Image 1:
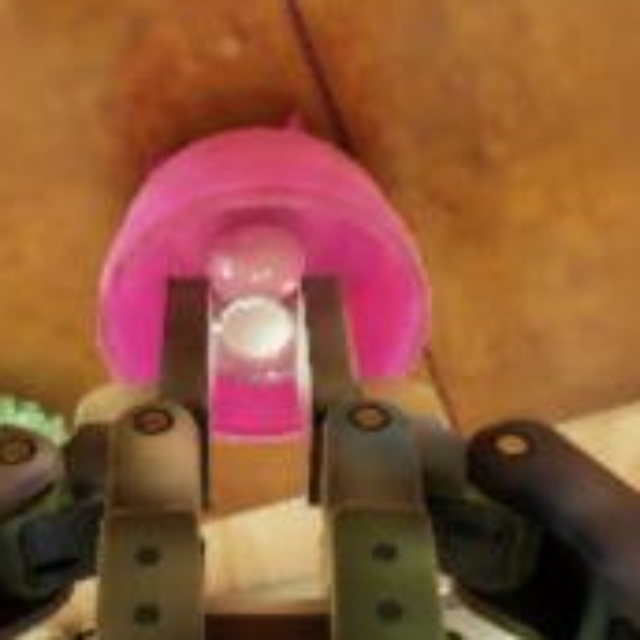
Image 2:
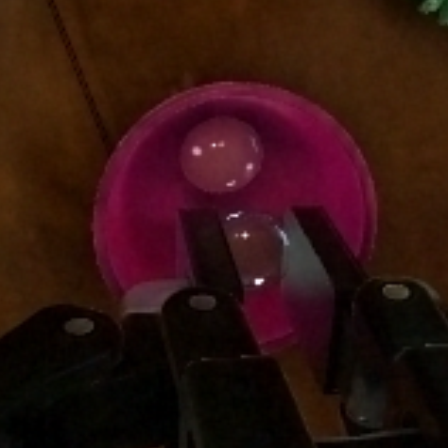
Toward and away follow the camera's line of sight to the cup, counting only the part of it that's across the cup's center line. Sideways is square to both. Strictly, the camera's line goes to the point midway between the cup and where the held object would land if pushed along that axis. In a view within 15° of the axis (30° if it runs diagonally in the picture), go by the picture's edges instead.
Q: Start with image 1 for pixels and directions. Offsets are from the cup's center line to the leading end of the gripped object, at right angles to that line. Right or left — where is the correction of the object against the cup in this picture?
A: Right
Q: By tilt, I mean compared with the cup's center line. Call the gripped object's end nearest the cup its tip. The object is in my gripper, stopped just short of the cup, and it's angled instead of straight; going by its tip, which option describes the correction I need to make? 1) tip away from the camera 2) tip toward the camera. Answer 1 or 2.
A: 2
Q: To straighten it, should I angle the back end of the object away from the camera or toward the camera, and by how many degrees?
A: Away from the camera, 12 degrees
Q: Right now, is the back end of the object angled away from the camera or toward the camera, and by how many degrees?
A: Toward the camera, 12 degrees
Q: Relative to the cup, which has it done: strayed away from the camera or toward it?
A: toward
